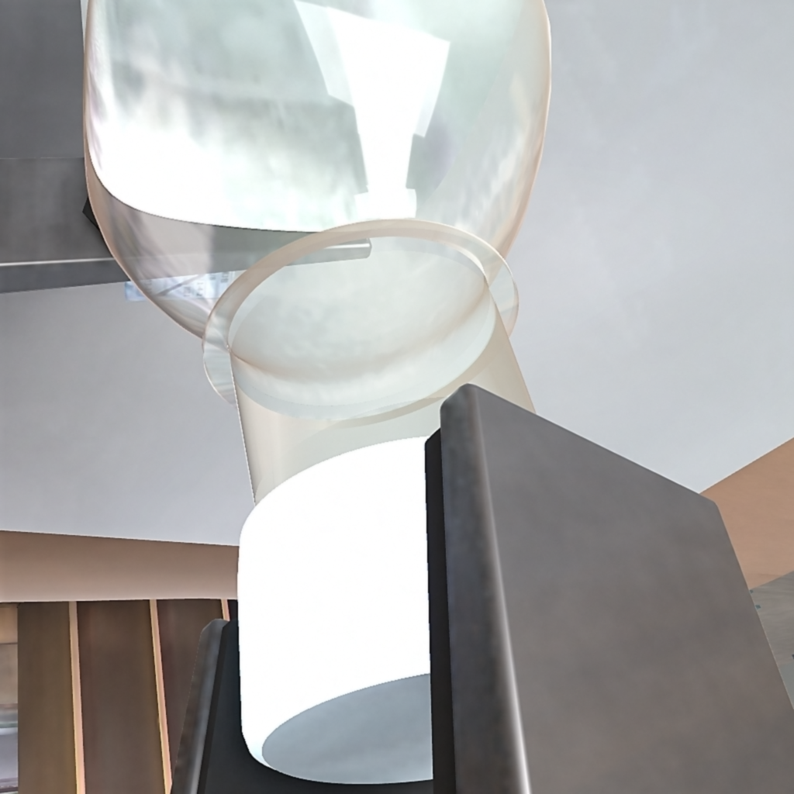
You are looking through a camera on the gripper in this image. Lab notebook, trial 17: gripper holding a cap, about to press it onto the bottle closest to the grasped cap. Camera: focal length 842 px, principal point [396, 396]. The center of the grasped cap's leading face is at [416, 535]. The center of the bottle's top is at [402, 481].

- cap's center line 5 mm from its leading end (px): [423, 578]
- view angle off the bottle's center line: 64 deg
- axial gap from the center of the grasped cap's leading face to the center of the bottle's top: 0.0067 m
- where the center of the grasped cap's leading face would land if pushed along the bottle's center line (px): [401, 481]
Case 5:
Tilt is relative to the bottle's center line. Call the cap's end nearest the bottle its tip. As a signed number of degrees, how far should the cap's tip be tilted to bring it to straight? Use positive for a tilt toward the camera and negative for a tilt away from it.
+6°
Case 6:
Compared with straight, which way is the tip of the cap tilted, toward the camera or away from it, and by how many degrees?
Away from the camera, 6°
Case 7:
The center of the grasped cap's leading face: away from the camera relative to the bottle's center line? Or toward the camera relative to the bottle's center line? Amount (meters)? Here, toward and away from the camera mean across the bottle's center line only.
0.0000 m
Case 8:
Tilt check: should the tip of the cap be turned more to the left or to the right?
left
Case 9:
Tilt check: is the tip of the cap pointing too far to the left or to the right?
right
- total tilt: 8 deg
